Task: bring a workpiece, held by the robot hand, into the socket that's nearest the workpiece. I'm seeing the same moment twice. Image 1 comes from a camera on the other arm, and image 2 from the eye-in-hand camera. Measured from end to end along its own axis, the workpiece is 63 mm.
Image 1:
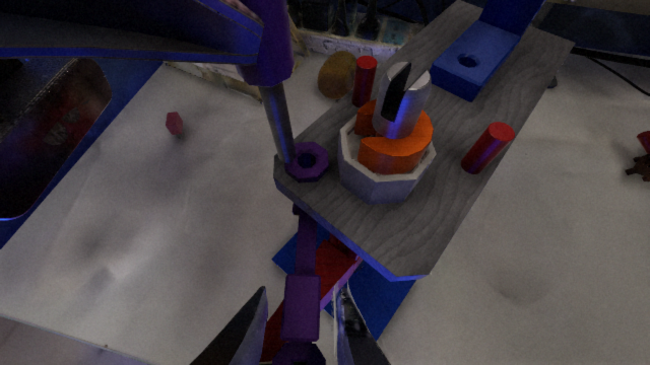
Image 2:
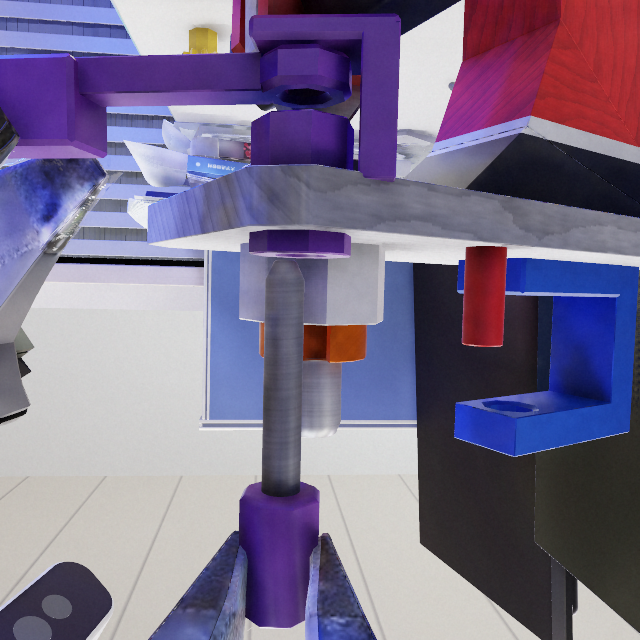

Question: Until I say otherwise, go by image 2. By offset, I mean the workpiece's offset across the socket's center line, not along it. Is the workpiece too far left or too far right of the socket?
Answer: left
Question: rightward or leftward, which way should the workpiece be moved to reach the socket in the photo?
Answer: rightward
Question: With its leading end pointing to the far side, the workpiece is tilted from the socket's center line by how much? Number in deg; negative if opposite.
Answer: 1
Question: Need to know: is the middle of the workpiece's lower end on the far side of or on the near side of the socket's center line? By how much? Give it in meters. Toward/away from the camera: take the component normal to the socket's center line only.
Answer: Near side, 0.007 m
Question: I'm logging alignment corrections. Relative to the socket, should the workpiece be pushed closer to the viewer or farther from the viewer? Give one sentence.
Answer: It should be pushed farther from the viewer.
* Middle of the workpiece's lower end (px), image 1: (288, 159)
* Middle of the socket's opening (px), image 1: (306, 158)
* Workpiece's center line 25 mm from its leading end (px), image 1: (277, 115)
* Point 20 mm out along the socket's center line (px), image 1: (303, 125)
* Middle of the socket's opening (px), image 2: (300, 255)
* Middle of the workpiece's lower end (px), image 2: (285, 260)
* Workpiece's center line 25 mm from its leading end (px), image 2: (282, 400)
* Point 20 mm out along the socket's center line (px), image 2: (298, 360)
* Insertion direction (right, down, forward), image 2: [0.03, -1.00, -0.06]
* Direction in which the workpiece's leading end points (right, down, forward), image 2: [0.02, -1.00, -0.04]
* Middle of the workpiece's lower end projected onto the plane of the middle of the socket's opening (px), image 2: (285, 253)
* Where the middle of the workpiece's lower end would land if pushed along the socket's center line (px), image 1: (288, 161)
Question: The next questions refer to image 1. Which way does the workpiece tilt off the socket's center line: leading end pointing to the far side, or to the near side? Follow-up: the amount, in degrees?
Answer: Near side, 1°
